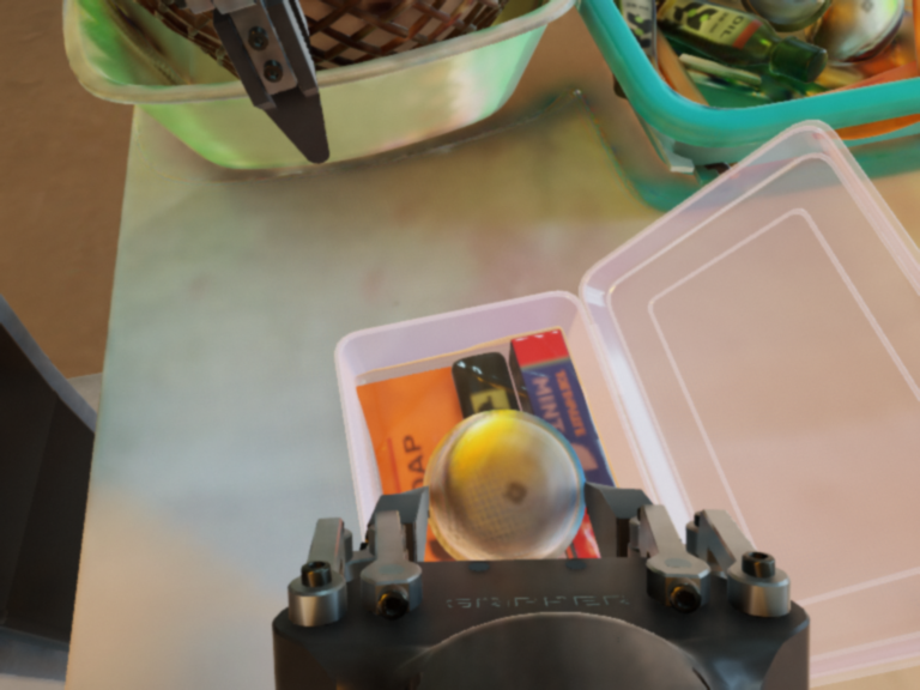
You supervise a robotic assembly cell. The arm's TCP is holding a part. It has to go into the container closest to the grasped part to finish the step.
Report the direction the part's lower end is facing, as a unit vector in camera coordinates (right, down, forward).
[0.02, 0.20, 0.98]
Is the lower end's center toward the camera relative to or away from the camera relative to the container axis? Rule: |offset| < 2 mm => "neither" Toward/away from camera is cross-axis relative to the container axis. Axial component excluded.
toward
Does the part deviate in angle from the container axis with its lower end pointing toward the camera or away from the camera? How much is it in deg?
away, 17.0 degrees
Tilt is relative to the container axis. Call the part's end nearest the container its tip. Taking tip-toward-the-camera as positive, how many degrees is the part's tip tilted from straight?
-17.0 degrees
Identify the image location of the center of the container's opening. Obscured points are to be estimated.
[503, 487]
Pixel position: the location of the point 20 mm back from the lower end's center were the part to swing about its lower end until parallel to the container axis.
[506, 473]
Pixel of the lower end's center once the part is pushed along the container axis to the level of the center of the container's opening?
[502, 499]
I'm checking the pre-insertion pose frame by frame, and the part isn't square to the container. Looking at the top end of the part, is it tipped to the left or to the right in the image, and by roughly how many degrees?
To the right, about 2.8°
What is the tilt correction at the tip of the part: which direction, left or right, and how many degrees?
Right, 2.8°
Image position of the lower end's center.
[504, 490]
